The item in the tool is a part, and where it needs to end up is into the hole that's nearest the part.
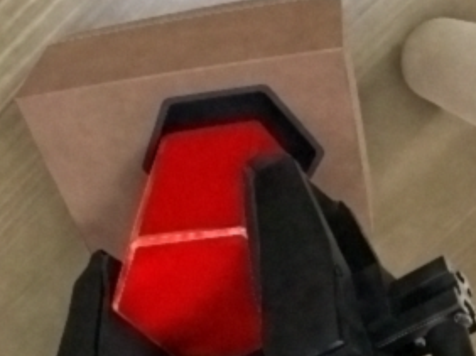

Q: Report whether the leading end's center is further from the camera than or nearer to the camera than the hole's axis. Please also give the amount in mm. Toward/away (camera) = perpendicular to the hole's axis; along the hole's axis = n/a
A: Further, 2.3 mm
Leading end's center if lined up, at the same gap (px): (227, 181)
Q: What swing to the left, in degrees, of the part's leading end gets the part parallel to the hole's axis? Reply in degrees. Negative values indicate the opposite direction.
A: -0.9
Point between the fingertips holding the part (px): (207, 228)
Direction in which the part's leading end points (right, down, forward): [0.07, -0.57, 0.82]
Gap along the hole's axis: 8.6 mm
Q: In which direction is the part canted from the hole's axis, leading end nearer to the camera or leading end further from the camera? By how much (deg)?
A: Further, 4.9°
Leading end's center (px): (225, 188)
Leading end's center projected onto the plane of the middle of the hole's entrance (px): (229, 166)
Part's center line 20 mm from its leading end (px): (217, 241)
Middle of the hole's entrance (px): (231, 160)
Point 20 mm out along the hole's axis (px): (221, 213)
